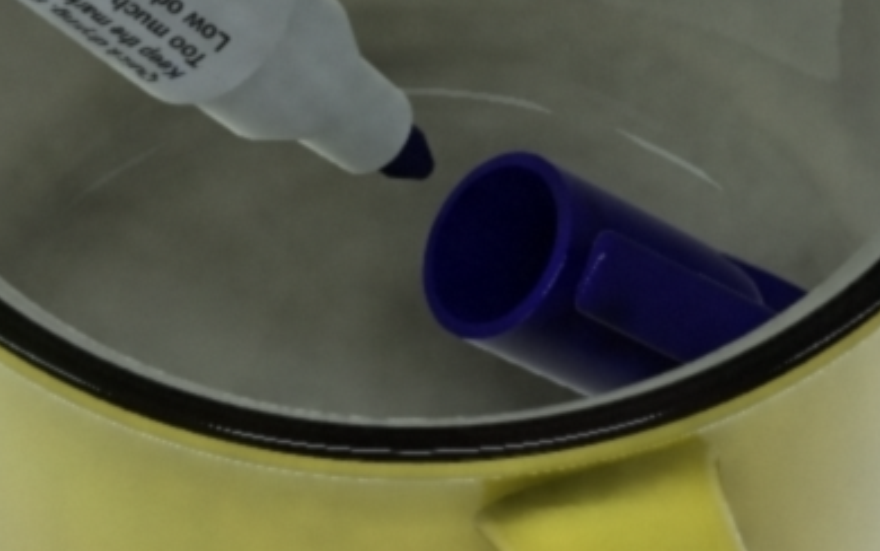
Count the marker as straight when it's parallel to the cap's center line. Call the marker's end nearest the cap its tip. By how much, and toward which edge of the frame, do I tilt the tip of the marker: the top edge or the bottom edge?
7° toward the top edge
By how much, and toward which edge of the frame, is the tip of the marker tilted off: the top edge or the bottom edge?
7° toward the bottom edge
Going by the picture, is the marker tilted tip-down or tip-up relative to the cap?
tip-down
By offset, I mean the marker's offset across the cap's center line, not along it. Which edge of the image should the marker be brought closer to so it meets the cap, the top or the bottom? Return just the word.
bottom
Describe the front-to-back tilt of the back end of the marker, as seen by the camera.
Leaning toward the camera
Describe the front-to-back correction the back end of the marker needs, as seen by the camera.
Leaning away from the camera
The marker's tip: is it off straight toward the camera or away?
Away, by 5°.
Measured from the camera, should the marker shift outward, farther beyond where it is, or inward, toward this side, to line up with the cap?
Outward
